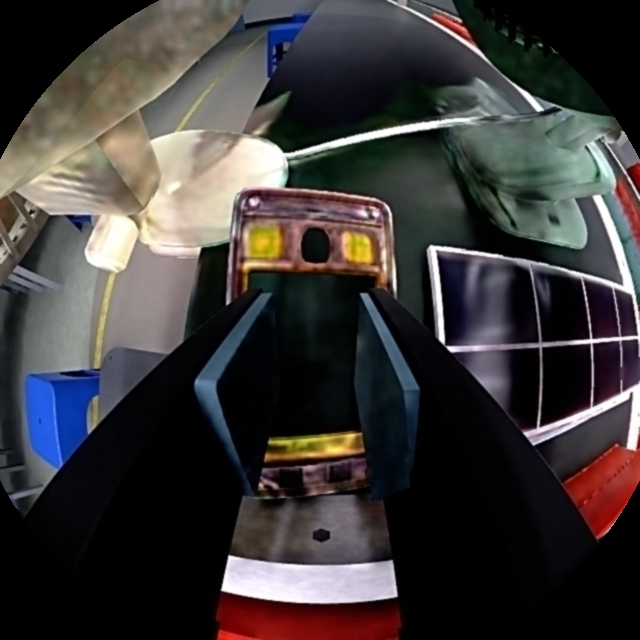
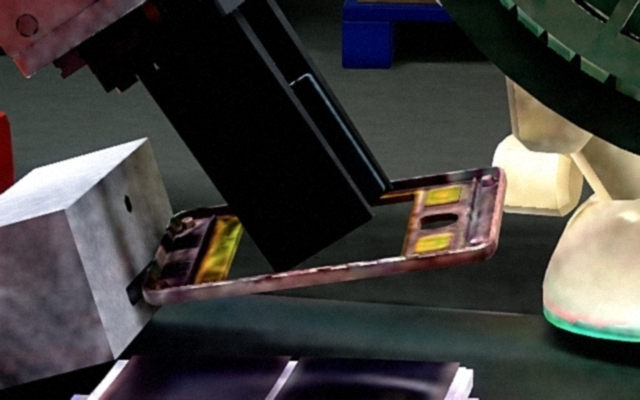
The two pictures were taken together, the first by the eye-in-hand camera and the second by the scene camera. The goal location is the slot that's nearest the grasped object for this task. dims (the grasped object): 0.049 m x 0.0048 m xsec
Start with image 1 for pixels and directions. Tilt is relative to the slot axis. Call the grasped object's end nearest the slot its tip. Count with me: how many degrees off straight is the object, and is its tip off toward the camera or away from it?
7 degrees, toward the camera.
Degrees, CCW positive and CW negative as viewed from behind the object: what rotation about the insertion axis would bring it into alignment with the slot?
-13°
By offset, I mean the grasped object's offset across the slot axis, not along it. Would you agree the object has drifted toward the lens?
Yes
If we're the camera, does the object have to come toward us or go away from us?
away from us
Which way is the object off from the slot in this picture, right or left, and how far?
Left, 1.9 mm
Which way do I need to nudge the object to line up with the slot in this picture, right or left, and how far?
Right, 1.9 mm
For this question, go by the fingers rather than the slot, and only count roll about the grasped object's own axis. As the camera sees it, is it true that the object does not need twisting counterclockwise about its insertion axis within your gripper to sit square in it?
Yes
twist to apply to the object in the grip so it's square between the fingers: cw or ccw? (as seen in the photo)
cw
